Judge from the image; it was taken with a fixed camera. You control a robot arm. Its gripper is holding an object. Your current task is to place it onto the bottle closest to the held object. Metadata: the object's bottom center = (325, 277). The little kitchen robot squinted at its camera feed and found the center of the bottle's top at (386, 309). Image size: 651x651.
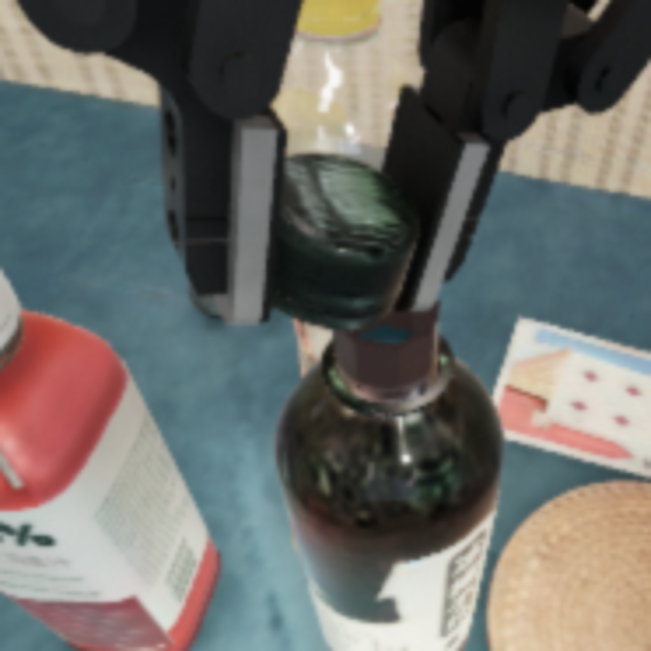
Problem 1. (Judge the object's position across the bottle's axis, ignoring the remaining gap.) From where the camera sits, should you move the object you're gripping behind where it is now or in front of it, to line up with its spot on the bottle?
Behind
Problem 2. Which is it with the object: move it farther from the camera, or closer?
Move it farther from the camera, 2.2 mm.
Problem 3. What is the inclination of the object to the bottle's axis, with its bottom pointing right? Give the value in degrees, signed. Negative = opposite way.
-16
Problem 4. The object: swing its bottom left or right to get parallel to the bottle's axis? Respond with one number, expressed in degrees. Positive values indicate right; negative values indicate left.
+16
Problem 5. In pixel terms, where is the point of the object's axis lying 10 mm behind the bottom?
(335, 236)
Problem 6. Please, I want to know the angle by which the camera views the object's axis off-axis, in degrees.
51
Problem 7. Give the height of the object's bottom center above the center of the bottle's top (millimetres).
11.2
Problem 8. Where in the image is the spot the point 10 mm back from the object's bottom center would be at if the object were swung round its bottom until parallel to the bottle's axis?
(320, 235)
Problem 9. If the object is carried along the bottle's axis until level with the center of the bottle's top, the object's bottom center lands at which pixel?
(330, 319)
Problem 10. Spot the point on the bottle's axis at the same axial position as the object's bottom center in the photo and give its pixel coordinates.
(384, 267)
